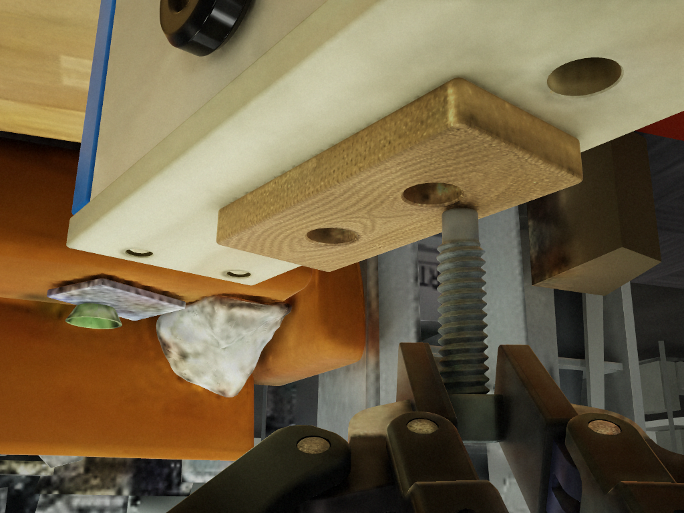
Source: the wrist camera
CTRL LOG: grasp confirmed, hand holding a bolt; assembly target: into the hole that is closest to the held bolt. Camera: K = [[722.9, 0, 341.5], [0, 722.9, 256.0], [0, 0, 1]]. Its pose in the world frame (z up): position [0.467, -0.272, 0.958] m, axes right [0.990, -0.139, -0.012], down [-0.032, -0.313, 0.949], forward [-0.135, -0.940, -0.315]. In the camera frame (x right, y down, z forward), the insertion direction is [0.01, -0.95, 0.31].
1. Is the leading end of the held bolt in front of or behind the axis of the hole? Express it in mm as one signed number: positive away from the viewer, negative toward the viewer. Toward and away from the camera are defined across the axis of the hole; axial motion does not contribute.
9
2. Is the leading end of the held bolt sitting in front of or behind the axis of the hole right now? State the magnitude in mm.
Behind, 9 mm
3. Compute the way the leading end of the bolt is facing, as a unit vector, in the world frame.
[0.01, 0.13, -0.99]
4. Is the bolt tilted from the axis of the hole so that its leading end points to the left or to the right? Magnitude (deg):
Right, 1°
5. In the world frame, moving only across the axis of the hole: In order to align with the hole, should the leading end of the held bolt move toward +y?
Yes
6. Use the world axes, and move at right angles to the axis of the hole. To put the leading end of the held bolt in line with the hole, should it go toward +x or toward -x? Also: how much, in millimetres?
-x, 6 mm
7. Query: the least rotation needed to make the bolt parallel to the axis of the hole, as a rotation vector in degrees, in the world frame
[-7, 1, 0]
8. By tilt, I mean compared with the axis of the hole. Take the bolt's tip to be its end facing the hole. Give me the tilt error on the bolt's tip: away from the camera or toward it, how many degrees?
Toward the camera, 7°
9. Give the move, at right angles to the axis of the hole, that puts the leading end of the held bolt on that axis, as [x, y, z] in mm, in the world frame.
[-6.2, 8.8, 0.0]
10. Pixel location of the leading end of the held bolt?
(459, 211)
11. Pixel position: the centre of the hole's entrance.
(432, 195)
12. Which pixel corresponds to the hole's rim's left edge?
(403, 196)
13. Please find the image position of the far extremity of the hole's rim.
(433, 206)
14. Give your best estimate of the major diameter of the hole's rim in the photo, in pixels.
59 px
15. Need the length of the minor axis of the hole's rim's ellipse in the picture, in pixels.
23 px
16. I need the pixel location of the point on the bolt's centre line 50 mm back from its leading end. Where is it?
(465, 430)
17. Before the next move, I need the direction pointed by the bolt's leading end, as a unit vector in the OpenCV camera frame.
[0.01, -0.98, 0.19]
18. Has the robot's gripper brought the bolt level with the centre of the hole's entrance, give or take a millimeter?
Yes
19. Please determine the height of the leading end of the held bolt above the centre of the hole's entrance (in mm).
1 mm
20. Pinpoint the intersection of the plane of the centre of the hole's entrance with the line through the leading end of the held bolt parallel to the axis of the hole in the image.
(459, 208)
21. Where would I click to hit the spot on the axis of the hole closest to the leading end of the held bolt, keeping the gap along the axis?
(432, 198)
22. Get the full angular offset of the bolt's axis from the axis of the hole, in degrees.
7°
